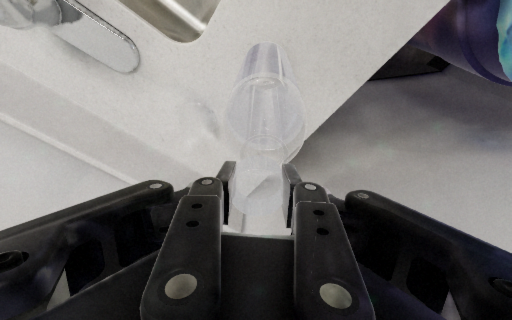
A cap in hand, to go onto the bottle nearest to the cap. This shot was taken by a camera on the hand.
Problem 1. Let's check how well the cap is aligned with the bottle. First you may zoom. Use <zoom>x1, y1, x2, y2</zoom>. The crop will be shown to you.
<zoom>190, 110, 290, 210</zoom>
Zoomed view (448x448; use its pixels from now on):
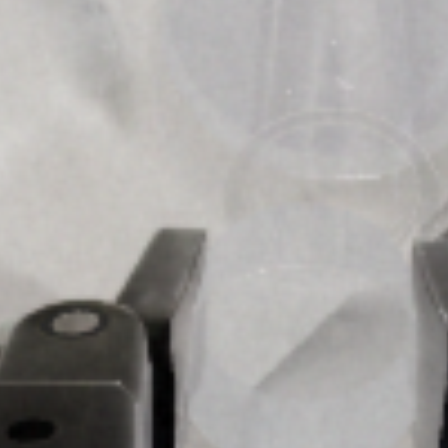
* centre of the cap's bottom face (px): (304, 305)
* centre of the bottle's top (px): (331, 210)
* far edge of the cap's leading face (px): (301, 401)
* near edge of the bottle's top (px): (335, 113)
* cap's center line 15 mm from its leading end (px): (302, 364)
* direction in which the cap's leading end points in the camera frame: [0.03, -0.39, 0.92]
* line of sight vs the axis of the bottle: 34°
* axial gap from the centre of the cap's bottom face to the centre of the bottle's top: 23.5 mm
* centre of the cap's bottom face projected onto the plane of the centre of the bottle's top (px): (310, 207)
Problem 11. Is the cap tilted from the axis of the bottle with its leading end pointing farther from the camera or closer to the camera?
farther
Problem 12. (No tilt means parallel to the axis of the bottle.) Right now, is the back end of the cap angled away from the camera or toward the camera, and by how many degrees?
Toward the camera, 12 degrees
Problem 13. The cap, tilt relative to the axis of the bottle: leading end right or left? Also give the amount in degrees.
left, 1°
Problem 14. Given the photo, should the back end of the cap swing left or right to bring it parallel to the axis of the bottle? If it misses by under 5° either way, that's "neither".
neither
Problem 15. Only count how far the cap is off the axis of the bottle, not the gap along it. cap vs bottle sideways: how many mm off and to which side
3.2 mm, left
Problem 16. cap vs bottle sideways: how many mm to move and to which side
3.2 mm, right
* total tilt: 12°
